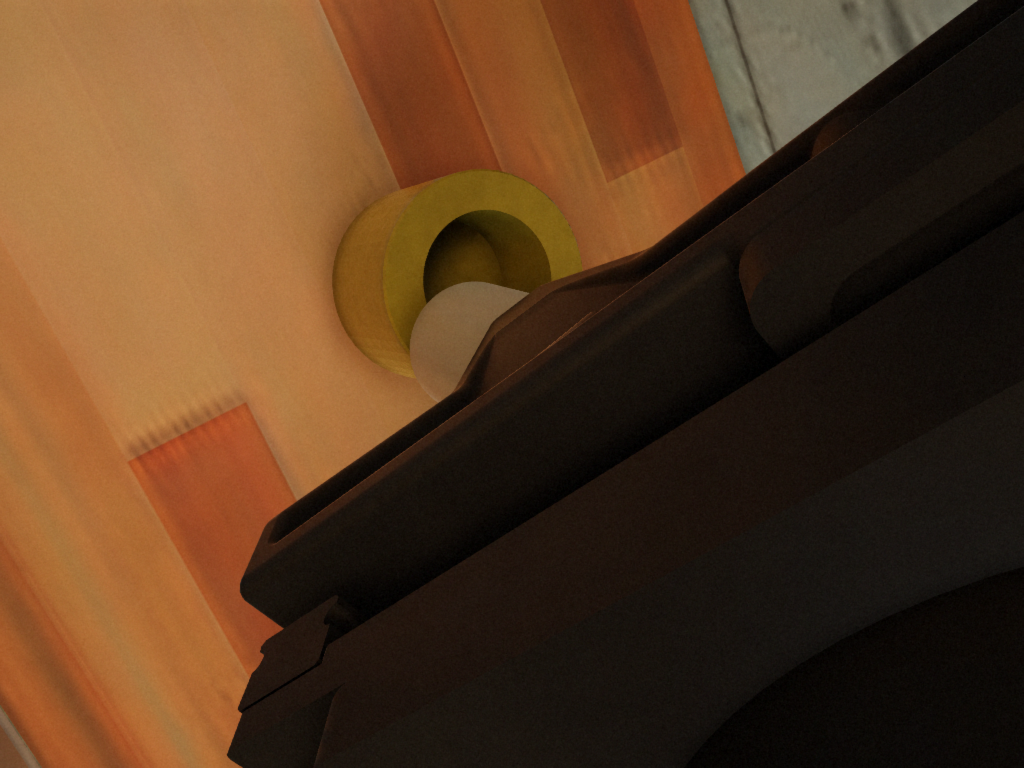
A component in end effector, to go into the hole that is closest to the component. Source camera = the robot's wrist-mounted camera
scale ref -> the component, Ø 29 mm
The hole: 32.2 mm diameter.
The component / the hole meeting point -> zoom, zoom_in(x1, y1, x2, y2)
zoom_in(170, 80, 630, 540)
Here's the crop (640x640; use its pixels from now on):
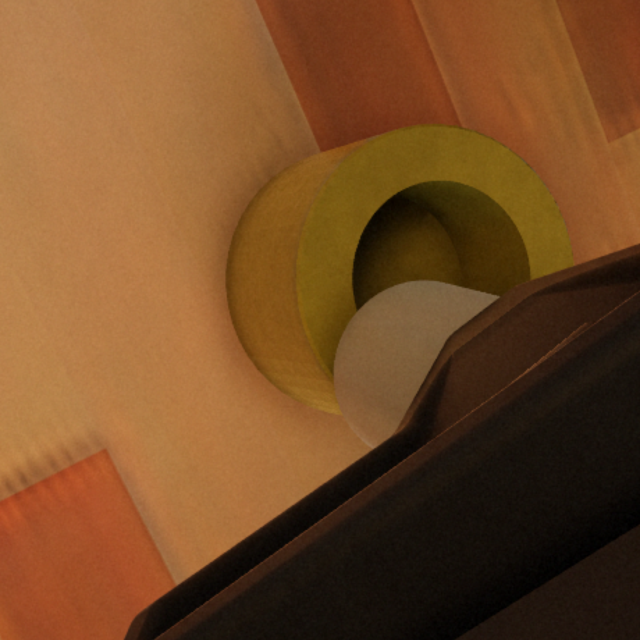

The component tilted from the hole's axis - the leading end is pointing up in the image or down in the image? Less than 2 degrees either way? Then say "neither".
Up

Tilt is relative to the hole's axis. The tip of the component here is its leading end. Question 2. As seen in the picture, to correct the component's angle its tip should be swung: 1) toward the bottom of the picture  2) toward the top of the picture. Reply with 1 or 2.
1

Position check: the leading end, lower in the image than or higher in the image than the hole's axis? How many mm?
Lower, 15 mm

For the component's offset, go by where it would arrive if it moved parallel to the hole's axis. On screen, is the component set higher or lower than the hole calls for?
lower

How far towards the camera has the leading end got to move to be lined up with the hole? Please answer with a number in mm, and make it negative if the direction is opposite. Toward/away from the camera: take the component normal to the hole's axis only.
-5

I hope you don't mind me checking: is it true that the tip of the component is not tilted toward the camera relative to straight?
Yes

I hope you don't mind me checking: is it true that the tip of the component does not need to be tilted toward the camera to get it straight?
No
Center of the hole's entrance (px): [444, 280]
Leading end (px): [421, 371]
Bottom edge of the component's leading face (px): [416, 460]
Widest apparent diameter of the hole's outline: 198 px
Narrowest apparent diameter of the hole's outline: 177 px
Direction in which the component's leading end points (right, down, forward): [-0.34, -0.18, 0.92]
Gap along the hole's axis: 4 mm
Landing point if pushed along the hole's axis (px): [411, 370]
